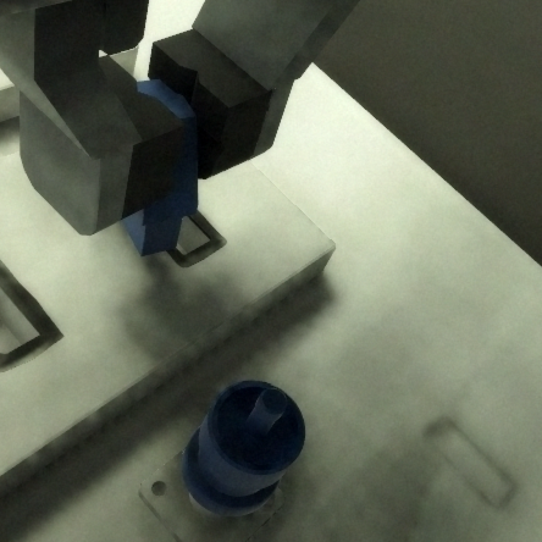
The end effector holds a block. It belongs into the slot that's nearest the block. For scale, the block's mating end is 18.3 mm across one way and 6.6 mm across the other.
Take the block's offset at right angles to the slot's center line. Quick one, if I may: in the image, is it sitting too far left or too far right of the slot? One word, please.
left
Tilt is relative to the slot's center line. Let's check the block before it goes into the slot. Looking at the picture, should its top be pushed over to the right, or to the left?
Right
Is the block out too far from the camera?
No
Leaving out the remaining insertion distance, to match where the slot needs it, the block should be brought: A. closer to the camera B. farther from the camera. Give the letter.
B
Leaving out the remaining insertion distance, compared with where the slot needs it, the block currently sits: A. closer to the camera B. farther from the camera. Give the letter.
A
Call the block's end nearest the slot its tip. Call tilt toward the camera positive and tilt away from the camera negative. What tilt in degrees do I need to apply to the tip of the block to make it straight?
-2.9°
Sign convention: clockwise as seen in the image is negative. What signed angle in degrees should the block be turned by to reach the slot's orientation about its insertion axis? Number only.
16.2
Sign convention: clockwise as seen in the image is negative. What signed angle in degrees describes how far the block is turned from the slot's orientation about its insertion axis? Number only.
-16.2
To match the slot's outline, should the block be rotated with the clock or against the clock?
against
